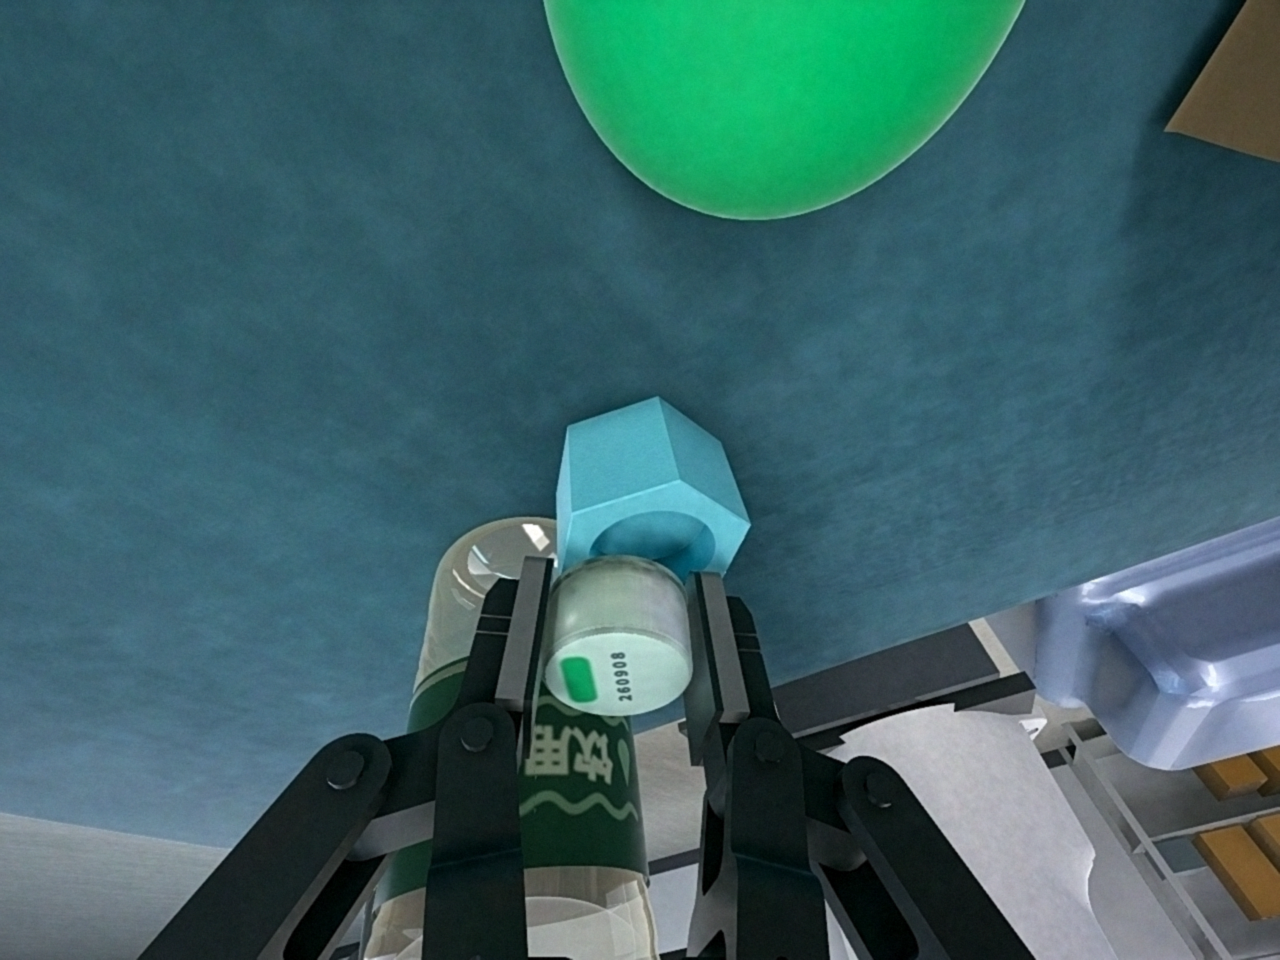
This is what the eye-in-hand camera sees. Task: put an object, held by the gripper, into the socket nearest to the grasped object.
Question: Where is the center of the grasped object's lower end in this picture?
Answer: (618, 603)
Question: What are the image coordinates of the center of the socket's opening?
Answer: (652, 555)
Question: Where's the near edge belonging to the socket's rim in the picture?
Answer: (648, 511)
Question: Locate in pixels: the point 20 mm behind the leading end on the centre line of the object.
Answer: (617, 677)
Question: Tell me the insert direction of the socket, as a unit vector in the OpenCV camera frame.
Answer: [-0.12, -0.68, 0.72]
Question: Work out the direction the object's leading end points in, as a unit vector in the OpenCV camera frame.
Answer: [-0.02, -0.60, 0.80]
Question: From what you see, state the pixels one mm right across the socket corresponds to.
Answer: 3.6
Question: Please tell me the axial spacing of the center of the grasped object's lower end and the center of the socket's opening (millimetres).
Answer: 18.8 mm
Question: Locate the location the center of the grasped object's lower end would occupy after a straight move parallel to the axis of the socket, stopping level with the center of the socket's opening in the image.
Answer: (611, 544)
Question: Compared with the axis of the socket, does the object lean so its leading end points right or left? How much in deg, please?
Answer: Right, 5°
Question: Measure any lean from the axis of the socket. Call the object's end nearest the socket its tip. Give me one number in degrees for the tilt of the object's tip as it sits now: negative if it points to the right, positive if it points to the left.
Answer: -5°
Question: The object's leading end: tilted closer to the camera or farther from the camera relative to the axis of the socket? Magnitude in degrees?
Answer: Farther, 7°
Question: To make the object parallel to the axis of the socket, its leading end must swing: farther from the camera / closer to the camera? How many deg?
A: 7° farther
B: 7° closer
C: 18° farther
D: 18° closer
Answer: B
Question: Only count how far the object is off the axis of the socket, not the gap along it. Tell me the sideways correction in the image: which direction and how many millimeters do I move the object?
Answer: Right, 10.7 mm
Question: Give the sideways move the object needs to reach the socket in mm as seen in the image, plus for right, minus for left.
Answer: +10.7 mm
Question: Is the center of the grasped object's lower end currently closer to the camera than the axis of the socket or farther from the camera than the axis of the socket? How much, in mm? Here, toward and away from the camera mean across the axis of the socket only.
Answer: Closer, 7.3 mm
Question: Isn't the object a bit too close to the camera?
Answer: Yes
